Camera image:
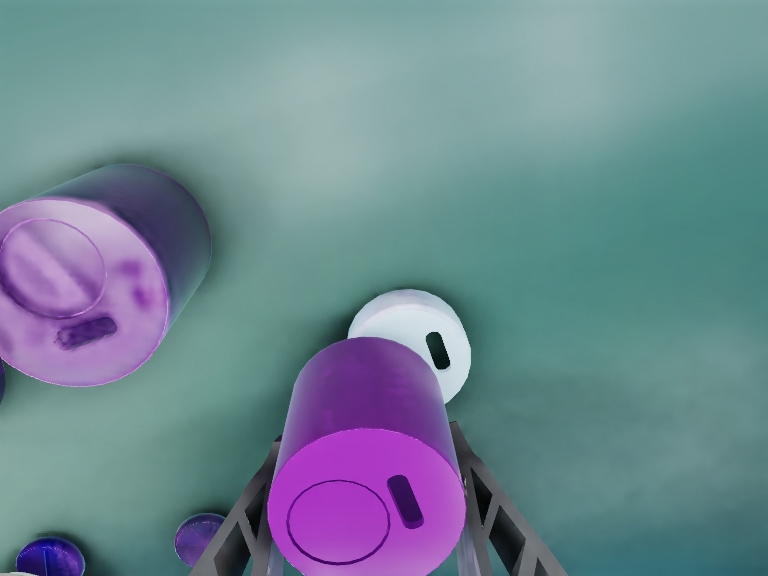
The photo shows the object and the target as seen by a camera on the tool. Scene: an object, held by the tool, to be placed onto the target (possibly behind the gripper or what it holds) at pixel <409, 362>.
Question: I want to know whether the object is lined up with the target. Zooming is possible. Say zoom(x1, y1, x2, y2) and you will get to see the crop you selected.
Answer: zoom(170, 176, 570, 576)
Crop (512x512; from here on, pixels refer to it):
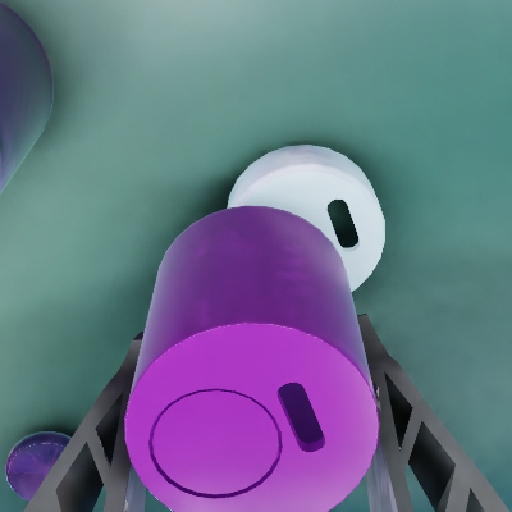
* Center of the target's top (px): (306, 238)
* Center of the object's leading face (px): (252, 293)
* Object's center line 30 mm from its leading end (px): (252, 433)
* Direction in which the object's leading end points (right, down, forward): [-0.02, -0.33, 0.94]
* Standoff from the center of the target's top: 3.0 mm
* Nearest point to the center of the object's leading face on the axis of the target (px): (307, 247)
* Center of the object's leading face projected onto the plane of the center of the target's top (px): (251, 282)
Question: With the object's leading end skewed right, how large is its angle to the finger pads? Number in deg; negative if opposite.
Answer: 1
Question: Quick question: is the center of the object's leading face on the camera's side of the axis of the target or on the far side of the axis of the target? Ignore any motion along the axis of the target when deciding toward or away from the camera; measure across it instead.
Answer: Far side
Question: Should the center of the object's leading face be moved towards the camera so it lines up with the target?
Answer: Yes
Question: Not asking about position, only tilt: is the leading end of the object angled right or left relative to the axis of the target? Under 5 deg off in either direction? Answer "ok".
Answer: ok
